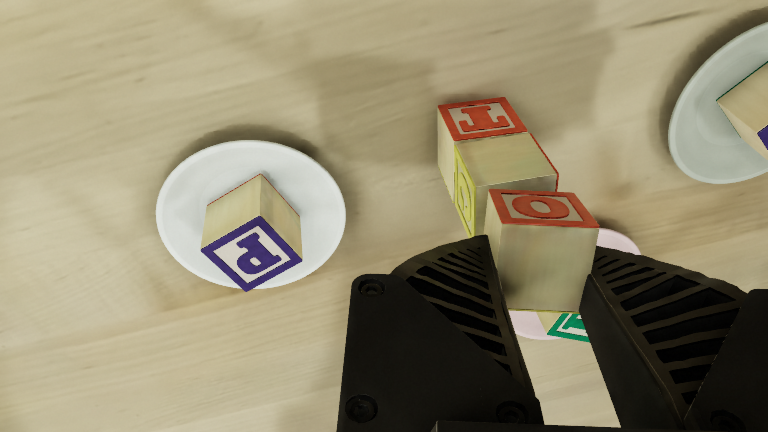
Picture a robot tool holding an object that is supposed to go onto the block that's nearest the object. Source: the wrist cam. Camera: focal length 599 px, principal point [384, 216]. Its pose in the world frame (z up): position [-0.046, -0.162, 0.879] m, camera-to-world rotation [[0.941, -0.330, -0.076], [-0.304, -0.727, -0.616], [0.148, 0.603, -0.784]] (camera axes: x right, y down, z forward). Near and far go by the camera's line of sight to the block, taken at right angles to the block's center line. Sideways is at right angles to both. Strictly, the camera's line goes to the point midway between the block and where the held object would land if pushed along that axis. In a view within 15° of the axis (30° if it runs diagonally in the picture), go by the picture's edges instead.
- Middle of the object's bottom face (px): [525, 230]
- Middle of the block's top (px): [515, 213]
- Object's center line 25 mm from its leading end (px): [541, 263]
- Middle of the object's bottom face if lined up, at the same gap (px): [522, 227]
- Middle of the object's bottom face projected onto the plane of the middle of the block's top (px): [517, 216]

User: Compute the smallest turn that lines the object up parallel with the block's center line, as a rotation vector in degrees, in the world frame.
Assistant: [17, 5, 0]

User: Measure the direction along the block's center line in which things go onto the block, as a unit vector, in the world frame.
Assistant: [0.00, 0.00, -1.00]

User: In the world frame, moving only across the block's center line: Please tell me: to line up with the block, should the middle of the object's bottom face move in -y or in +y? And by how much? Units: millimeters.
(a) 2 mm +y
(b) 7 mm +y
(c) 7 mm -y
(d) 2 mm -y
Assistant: a

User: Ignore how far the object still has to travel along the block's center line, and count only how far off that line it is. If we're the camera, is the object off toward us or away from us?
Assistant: away from us

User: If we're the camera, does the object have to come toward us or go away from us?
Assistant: toward us

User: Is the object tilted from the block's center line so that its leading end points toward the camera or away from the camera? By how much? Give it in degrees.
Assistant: Away, 18 deg

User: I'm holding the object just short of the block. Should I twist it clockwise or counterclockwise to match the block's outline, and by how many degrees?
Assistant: Counterclockwise, 8 degrees.

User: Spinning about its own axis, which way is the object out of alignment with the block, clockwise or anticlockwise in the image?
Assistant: It's out clockwise.

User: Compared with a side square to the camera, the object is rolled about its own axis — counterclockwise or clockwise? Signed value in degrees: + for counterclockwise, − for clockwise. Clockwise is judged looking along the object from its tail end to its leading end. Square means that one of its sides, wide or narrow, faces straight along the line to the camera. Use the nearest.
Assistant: -30
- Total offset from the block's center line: 2 mm
